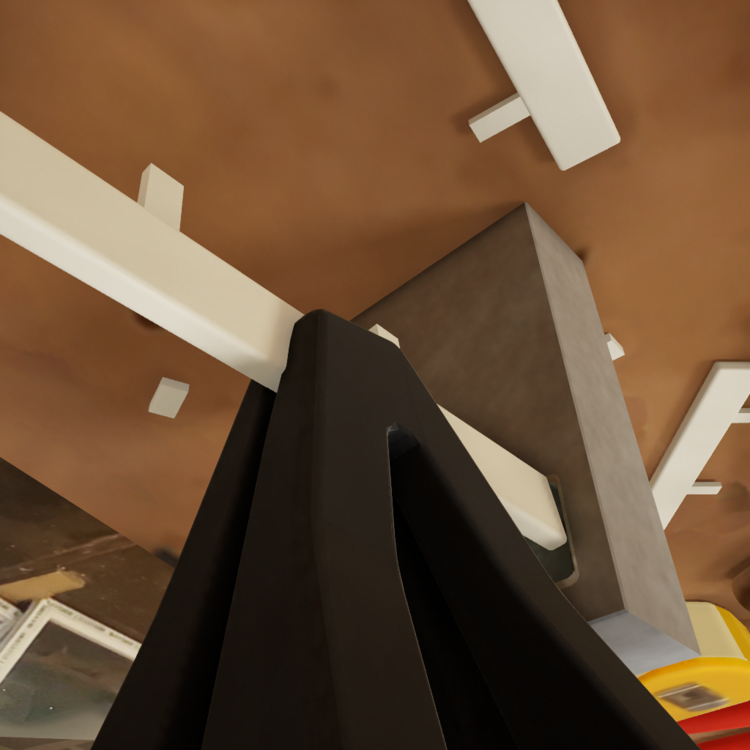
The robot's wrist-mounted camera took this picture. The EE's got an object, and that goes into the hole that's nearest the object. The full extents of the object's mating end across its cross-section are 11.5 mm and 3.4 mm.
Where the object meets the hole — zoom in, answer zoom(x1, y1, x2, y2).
zoom(430, 420, 650, 640)
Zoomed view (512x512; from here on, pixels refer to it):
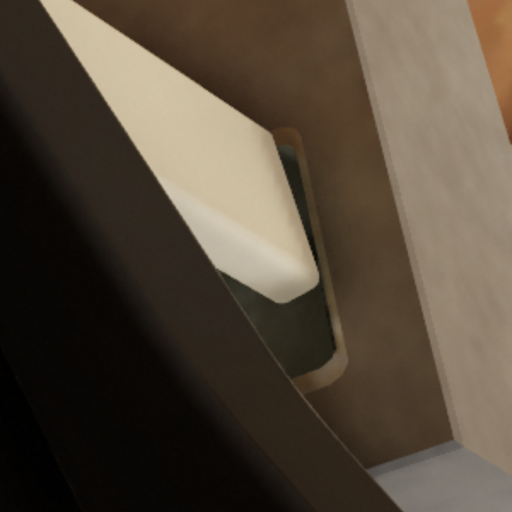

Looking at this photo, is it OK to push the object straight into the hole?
No. Twist the object 6° clockwise, as seen from its tail end. Shift the object 0.0028 m toward the bottom of the picture. Then push it straight in.

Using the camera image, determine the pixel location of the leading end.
[278, 218]

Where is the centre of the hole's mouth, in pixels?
[265, 265]

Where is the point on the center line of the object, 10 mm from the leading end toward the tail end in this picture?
[182, 158]

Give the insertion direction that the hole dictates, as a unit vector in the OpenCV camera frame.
[0.67, 0.47, 0.57]

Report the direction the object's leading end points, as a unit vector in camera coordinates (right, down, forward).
[0.68, 0.45, 0.57]

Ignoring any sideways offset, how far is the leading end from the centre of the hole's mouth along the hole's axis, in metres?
0.0010 m

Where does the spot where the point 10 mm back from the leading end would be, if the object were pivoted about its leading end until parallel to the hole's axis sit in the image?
[184, 155]

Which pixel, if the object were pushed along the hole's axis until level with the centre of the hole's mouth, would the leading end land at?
[286, 223]
